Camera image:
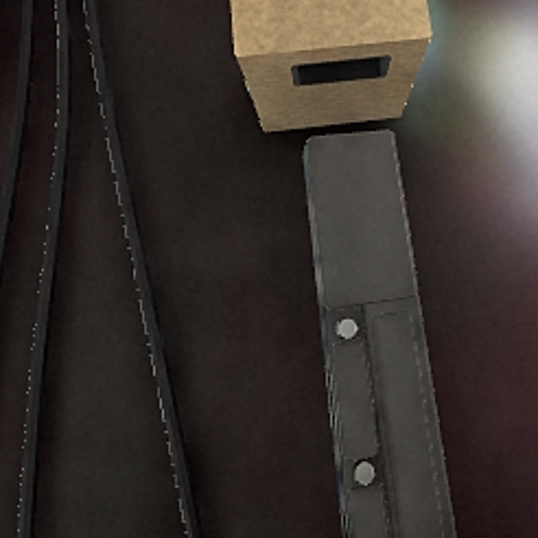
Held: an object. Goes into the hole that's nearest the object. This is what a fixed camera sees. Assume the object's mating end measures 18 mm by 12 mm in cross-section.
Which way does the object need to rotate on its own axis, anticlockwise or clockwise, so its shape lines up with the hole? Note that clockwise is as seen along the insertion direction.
Anticlockwise

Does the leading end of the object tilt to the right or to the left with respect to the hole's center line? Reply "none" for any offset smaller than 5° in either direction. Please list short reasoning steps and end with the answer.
Leading end at (347, 139)
50 mm back along its center line: (381, 402)
If it were straight, that would be at (379, 401)
The difference has a component of 1.8 px to the right
At about 5.44 px/mm, that's 1.8 / 5.44 = 0.3 mm
Its tail end leans asin(0.3 / 50) = 0° that way
Answer: none

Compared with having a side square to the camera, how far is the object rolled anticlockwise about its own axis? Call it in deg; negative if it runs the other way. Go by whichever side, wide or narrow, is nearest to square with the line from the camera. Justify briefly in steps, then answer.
Across its leading end, its midline runs from (303, 143) to (388, 135)
Square to the camera, that would run from (304, 145) to (389, 133)
So it's rolled about 10° clockwise
Answer: -10
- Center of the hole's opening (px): (340, 71)
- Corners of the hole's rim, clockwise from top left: (296, 65), (385, 56), (381, 76), (299, 85)
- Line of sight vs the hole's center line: 71°

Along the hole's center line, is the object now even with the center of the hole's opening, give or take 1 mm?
No
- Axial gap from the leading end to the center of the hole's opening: 15.3 mm
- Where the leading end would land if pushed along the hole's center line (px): (338, 70)
